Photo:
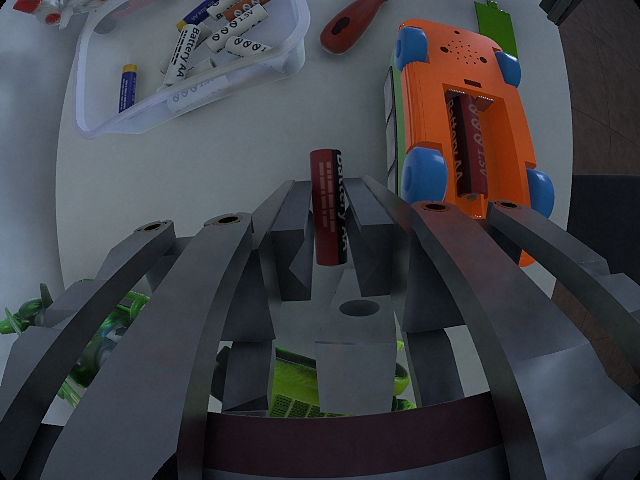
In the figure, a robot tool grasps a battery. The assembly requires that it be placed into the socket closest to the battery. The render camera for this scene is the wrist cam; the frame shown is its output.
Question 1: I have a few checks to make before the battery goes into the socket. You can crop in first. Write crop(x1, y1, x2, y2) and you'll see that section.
crop(230, 120, 440, 330)
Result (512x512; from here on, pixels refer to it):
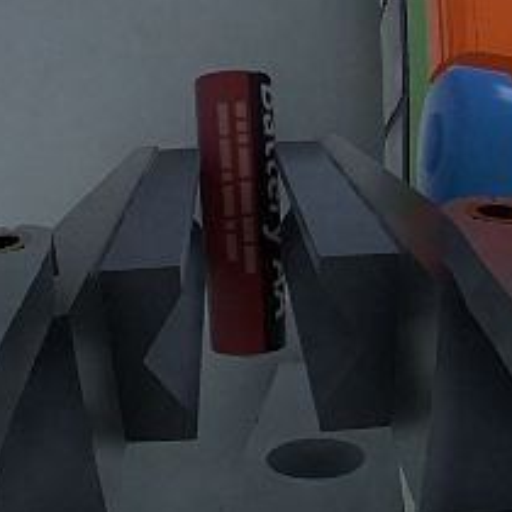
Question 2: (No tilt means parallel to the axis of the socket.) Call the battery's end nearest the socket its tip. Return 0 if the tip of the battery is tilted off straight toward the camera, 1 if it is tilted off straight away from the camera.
0
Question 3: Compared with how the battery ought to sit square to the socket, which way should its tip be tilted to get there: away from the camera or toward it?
Away from the camera
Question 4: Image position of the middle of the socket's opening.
[315, 457]
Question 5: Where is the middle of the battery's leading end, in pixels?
[249, 354]
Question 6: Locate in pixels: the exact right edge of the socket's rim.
[365, 454]
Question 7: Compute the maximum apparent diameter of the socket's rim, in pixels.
99
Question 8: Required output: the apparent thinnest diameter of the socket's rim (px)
41
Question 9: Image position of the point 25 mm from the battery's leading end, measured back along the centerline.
[240, 216]
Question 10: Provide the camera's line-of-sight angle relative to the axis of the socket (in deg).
65.3
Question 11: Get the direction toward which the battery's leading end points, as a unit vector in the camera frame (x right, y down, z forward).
[0.06, 0.99, 0.10]
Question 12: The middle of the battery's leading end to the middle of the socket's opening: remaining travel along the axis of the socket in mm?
20.9 mm
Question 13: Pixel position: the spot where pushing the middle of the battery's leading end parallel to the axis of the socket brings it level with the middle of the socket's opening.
[254, 459]
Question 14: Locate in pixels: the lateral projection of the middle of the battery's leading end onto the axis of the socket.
[313, 352]
